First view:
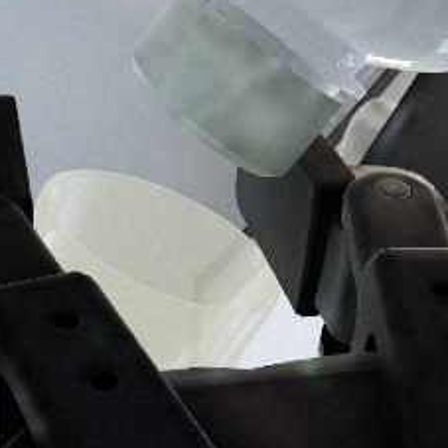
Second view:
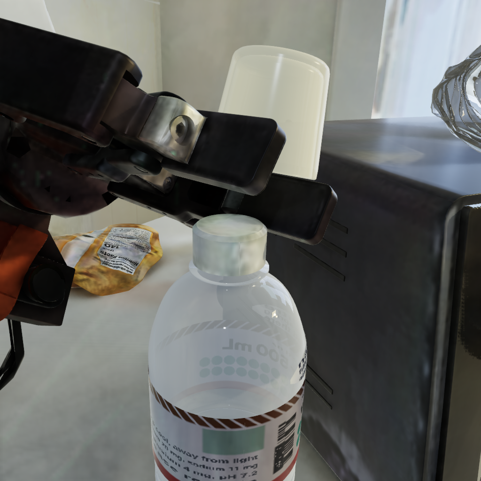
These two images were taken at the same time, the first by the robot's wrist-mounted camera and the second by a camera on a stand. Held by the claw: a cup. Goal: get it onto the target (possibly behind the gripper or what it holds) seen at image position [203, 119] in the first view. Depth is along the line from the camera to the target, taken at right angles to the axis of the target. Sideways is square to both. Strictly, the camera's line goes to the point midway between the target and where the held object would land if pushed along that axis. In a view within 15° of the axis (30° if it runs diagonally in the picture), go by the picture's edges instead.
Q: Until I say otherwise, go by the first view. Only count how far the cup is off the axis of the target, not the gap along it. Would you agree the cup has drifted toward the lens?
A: No
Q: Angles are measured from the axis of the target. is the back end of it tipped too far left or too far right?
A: right
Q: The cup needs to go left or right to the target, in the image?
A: Left
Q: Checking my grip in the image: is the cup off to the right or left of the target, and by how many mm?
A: Right, 7 mm
